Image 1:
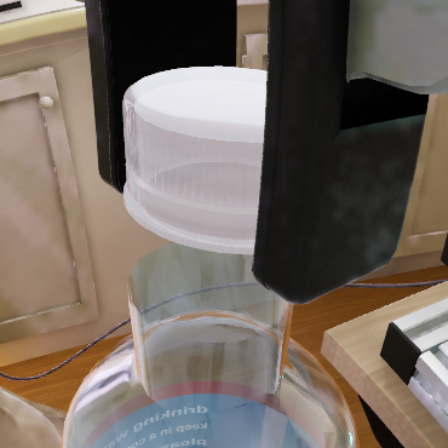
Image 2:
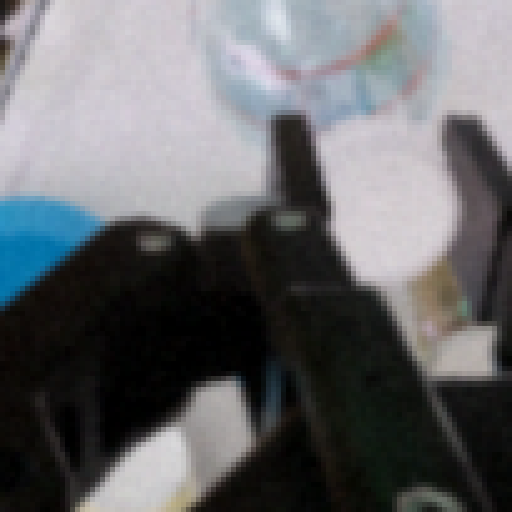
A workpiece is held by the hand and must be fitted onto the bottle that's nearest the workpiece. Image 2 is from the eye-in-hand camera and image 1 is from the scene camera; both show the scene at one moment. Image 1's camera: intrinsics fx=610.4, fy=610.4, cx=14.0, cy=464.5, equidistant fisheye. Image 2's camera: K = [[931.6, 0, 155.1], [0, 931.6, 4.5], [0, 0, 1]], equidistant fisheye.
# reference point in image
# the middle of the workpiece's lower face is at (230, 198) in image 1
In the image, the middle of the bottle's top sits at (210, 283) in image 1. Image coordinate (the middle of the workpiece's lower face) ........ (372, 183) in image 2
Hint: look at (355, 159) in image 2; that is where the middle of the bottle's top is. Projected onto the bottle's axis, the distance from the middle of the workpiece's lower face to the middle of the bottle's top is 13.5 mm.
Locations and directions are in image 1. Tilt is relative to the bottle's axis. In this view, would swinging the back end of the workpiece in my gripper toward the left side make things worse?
No
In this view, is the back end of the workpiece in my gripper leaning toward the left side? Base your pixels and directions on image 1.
No
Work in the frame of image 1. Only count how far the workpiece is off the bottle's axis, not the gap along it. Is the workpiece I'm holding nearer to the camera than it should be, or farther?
It's farther than it should be.
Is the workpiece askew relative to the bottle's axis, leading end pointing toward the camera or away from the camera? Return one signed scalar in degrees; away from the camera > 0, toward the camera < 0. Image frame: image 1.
-5
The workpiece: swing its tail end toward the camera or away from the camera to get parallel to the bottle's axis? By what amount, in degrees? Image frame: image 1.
5° toward
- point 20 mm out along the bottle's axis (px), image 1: (205, 162)
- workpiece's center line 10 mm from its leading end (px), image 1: (232, 128)
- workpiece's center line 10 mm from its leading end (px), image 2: (380, 210)
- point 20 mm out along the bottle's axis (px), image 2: (371, 219)
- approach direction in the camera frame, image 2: [0.03, -0.40, 0.92]
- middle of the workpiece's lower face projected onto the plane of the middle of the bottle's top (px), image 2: (360, 144)
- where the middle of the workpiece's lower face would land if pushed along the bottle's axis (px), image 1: (230, 276)
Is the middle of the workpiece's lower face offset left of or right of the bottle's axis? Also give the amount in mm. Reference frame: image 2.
1.8 mm right
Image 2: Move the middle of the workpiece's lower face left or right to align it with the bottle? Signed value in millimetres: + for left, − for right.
+1.8
